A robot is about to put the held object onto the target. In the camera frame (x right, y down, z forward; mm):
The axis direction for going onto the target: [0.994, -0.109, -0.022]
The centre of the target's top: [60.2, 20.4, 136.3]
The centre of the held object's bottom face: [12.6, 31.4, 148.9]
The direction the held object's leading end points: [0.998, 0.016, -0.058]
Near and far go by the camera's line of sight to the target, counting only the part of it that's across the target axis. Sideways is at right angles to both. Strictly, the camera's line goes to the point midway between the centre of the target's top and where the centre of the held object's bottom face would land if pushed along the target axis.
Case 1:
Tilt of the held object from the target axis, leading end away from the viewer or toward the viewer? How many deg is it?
1° toward
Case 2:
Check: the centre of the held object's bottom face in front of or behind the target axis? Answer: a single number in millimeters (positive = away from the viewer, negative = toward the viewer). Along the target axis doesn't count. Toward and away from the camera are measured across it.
12.5
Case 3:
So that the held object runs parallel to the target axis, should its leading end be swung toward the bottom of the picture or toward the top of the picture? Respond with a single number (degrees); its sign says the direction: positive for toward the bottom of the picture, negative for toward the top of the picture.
-7
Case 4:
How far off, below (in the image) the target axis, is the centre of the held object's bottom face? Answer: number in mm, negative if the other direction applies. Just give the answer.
3.2
